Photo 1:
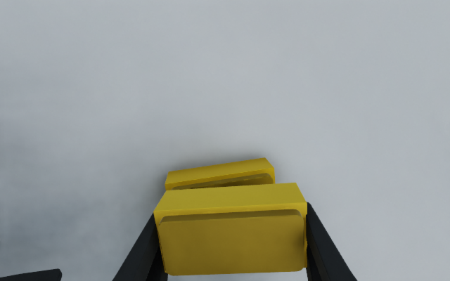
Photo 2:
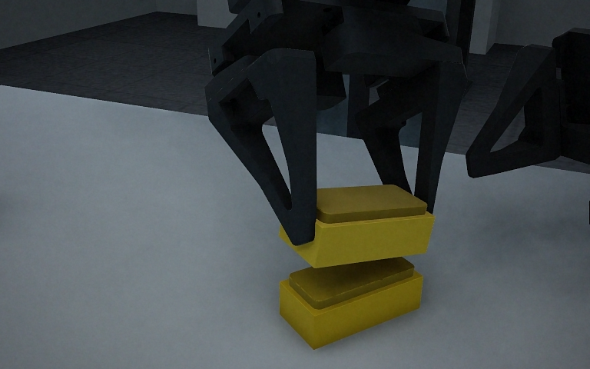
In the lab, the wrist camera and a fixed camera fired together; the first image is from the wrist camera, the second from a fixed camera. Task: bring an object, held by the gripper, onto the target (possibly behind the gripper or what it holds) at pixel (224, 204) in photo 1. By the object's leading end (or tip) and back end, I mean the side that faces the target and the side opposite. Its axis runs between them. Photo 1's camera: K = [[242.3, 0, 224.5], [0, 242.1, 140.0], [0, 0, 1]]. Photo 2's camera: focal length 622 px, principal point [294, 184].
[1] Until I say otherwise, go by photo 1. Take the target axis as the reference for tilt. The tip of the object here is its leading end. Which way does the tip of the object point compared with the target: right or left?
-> Right
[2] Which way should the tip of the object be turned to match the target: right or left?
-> Left
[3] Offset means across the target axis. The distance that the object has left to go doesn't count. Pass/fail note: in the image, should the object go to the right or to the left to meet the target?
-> To the left
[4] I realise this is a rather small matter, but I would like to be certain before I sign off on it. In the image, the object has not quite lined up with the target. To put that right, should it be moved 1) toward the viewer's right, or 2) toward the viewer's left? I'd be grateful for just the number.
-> 2
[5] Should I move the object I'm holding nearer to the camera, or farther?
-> I should move it farther.
